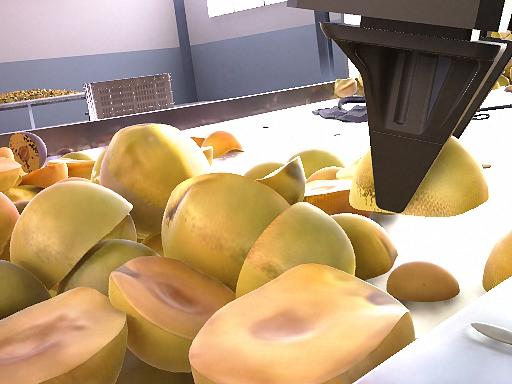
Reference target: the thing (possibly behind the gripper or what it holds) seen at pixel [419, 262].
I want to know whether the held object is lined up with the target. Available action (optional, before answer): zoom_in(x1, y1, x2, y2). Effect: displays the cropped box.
zoom_in(312, 110, 512, 310)
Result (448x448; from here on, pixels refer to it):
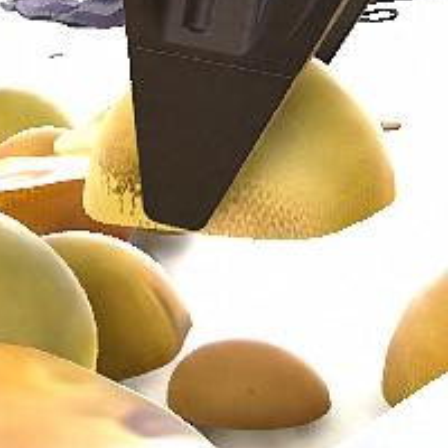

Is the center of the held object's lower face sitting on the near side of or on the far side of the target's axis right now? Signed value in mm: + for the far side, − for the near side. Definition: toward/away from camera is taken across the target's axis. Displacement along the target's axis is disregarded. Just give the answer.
-8.3

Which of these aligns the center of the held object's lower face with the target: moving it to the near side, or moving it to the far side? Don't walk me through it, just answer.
Far side

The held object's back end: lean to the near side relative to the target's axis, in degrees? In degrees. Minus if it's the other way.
0.9

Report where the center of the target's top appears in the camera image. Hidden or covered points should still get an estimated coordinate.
(241, 341)

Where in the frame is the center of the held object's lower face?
(233, 201)

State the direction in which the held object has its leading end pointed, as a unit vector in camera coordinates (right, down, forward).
[0.04, 0.97, 0.24]

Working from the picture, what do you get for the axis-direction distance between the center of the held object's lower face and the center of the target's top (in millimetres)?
32.0 mm

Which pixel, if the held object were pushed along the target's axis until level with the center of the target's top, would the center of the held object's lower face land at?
(244, 354)

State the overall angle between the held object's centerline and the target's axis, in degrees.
5.1 degrees
